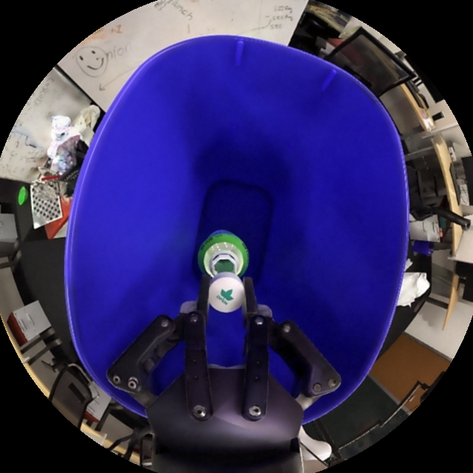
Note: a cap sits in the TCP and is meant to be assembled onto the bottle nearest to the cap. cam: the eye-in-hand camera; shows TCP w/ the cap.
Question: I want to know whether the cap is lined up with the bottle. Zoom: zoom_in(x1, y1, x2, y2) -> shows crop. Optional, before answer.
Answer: zoom_in(180, 240, 280, 340)
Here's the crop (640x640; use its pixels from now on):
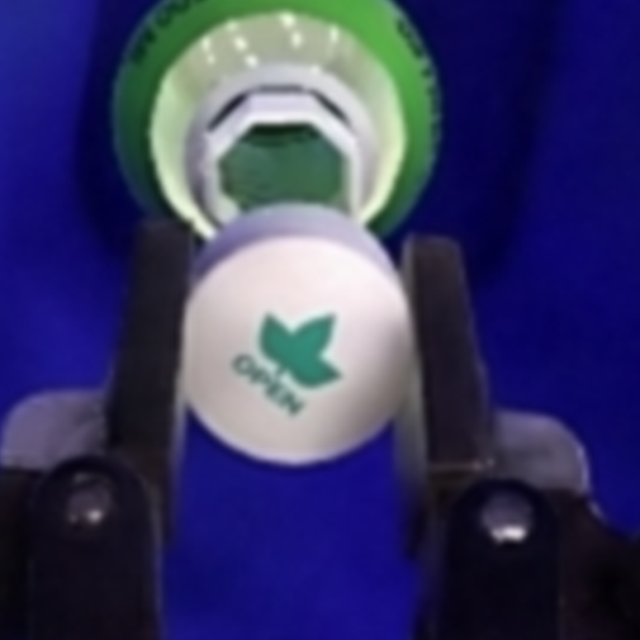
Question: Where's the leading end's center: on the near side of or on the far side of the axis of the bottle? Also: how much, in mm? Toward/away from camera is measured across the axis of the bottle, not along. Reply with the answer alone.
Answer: far side, 14 mm
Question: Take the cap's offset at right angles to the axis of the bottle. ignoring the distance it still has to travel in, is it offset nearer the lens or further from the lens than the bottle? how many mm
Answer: further from the lens, 14 mm
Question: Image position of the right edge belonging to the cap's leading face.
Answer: [399, 296]
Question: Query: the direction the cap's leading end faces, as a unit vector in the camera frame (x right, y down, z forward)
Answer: [-0.08, 0.02, 1.00]
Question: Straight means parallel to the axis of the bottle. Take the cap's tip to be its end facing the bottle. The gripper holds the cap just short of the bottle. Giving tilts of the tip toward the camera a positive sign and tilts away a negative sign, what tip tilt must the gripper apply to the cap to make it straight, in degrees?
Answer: +5°
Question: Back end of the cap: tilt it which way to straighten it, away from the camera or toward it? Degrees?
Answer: Away from the camera, 5°
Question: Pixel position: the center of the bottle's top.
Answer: [283, 188]
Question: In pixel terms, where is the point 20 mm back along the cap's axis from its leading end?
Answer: [296, 352]
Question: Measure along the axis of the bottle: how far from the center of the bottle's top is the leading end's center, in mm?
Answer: Unclear when looking along the axis: about 0 to 17 mm. A side view would help.
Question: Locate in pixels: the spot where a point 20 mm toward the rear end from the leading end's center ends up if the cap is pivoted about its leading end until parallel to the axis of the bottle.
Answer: [297, 364]
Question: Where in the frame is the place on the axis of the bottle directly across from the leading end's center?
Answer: [285, 214]
